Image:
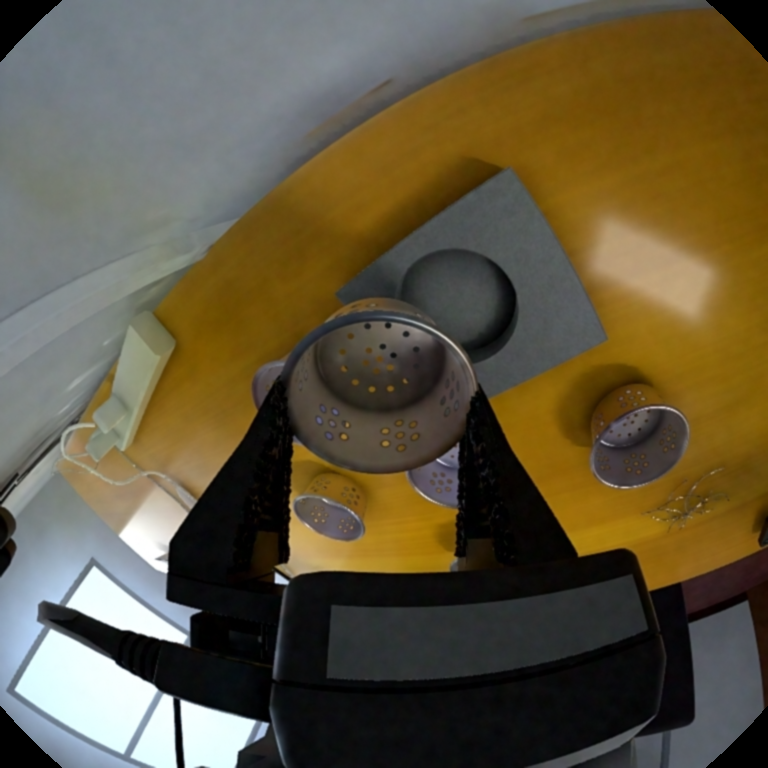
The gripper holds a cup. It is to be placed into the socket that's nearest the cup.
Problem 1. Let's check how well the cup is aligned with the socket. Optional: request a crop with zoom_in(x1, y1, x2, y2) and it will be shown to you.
zoom_in(280, 150, 640, 510)
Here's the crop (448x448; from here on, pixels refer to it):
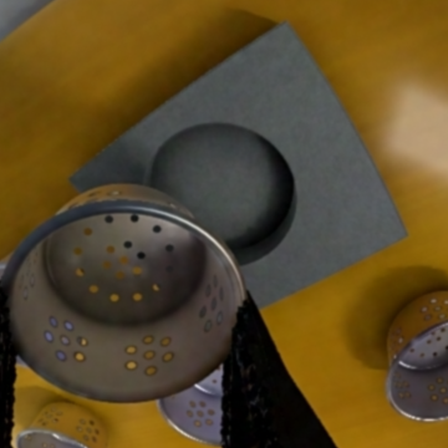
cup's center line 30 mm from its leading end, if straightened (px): (97, 306)
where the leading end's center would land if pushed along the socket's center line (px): (145, 221)
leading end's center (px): (124, 259)
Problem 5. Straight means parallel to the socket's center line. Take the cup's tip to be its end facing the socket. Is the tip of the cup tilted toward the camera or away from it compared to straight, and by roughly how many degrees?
Away from the camera, 5°
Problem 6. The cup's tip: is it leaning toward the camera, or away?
away
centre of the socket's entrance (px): (218, 199)
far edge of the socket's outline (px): (189, 261)
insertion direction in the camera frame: [0.27, -0.54, 0.80]
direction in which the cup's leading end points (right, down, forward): [0.00, -0.56, 0.83]
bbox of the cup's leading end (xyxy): [43, 182, 205, 323]
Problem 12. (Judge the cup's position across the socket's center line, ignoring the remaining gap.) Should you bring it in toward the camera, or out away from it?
In toward the camera
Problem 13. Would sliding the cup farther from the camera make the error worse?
Yes
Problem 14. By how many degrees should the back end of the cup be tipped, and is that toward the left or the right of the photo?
14°, toward the left.
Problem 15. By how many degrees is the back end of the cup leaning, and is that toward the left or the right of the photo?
14°, toward the right.
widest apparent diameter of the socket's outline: 156 px
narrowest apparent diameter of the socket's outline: 143 px
